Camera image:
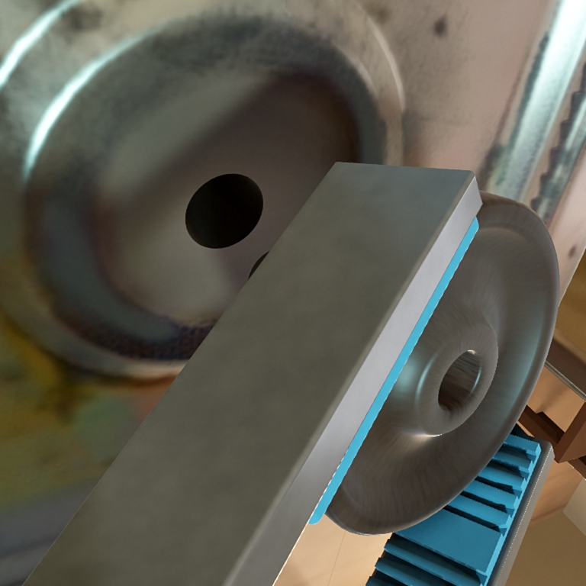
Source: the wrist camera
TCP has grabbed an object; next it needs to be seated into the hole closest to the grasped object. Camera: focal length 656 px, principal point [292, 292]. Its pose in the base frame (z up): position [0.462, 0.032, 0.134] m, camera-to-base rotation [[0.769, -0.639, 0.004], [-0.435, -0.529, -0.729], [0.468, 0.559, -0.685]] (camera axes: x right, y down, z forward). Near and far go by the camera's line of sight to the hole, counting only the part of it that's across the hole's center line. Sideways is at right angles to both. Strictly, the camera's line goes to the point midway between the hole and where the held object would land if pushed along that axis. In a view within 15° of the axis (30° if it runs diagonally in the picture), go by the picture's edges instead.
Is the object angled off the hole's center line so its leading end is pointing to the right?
no
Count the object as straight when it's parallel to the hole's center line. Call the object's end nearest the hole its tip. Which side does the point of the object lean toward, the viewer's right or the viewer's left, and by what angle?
The viewer's left, 15°
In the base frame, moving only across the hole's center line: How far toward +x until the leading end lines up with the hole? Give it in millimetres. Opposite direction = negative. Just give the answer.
1.5
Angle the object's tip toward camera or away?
toward
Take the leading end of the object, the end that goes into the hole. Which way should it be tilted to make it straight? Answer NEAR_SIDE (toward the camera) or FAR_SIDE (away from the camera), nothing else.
NEAR_SIDE
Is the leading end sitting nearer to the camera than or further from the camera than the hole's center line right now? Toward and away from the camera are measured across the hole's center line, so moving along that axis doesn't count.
further
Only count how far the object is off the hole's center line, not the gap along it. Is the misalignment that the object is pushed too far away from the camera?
Yes
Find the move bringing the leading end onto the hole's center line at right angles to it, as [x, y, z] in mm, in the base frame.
[1.5, 3.0, 0.0]
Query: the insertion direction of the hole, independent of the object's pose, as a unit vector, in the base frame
[0.00, 0.00, -1.00]
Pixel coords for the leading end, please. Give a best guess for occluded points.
[271, 277]
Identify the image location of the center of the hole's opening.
[225, 212]
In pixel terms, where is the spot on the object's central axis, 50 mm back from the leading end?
[443, 373]
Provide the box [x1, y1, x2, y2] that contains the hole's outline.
[185, 173, 263, 248]
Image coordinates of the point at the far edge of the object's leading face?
[286, 295]
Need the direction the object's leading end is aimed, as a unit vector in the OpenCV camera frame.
[-0.63, -0.35, 0.70]
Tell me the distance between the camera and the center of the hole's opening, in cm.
16.7 cm
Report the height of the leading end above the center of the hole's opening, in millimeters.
25.6 mm
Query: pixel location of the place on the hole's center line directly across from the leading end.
[270, 266]
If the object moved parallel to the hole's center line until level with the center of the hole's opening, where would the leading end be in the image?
[226, 223]
